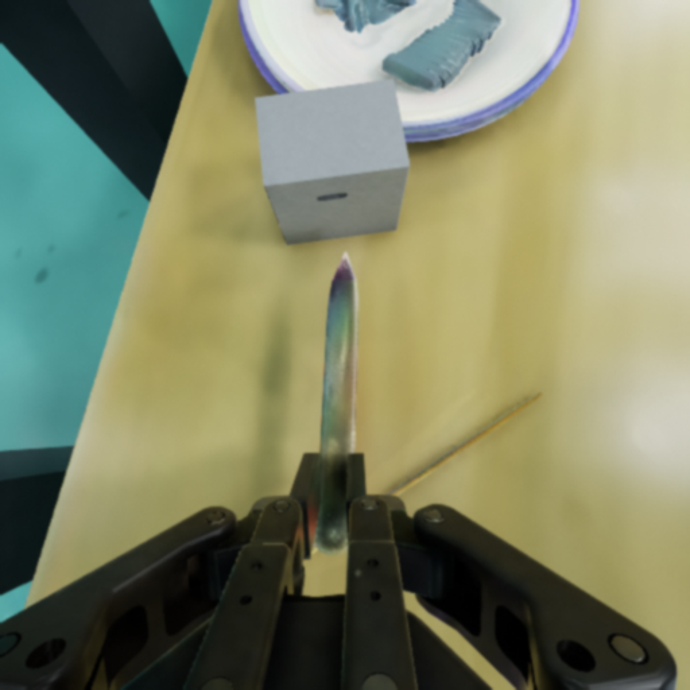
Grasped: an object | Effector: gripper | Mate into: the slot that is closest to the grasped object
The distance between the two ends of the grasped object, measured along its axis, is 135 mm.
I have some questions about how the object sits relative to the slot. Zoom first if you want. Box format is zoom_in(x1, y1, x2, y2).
zoom_in(240, 160, 460, 380)
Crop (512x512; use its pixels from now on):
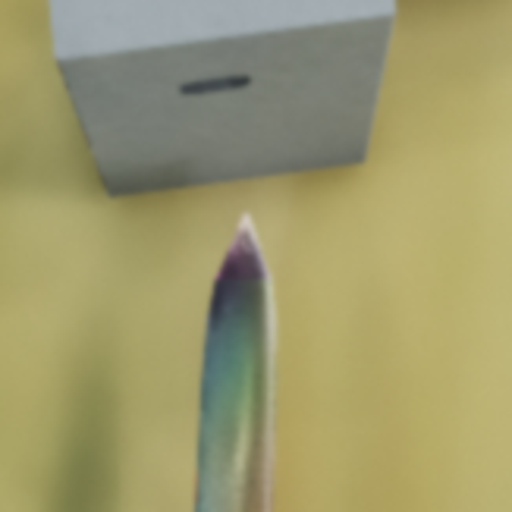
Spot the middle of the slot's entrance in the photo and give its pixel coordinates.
(214, 85)
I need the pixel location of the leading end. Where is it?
(246, 212)
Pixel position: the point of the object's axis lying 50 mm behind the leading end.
(235, 447)
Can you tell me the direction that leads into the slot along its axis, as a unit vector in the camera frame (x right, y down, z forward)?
[-0.13, -0.97, 0.21]
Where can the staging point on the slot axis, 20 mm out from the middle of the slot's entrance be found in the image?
(226, 171)
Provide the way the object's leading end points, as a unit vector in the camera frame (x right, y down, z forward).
[0.04, -0.97, 0.22]
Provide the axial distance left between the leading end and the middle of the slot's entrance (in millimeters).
28.0 mm
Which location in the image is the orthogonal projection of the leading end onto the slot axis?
(231, 206)
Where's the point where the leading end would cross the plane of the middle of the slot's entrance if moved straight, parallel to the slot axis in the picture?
(229, 93)
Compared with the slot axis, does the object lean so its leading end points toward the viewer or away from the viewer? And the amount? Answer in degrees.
Away, 1°
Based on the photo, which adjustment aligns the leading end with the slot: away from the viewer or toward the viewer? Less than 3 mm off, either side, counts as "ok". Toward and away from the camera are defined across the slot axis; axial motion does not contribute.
Toward
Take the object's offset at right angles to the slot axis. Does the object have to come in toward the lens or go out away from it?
in
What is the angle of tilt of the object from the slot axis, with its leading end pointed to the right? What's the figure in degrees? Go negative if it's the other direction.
10
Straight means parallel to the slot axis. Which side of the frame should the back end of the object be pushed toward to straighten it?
Right
